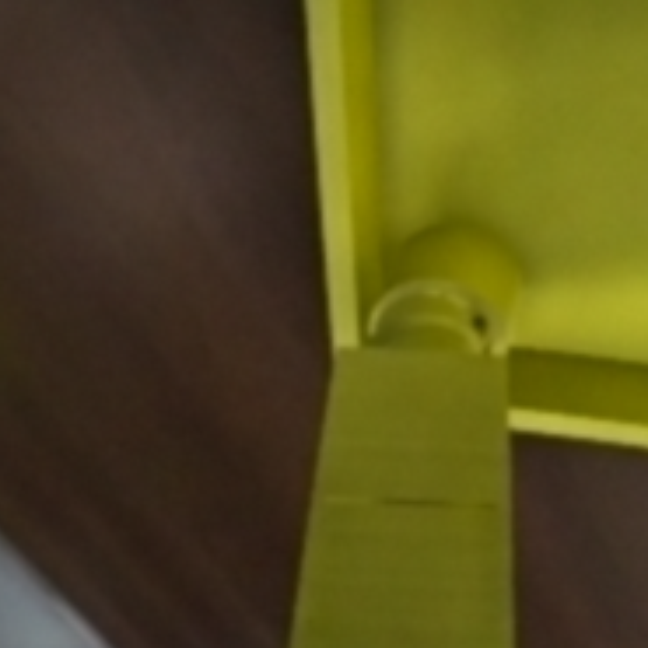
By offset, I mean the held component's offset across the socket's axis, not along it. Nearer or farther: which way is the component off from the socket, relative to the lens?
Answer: Nearer
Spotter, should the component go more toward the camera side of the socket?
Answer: No
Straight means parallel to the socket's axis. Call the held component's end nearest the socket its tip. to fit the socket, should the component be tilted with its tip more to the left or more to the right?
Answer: right
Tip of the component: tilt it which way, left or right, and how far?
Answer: 8° to the right
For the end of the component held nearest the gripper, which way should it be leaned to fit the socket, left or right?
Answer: left
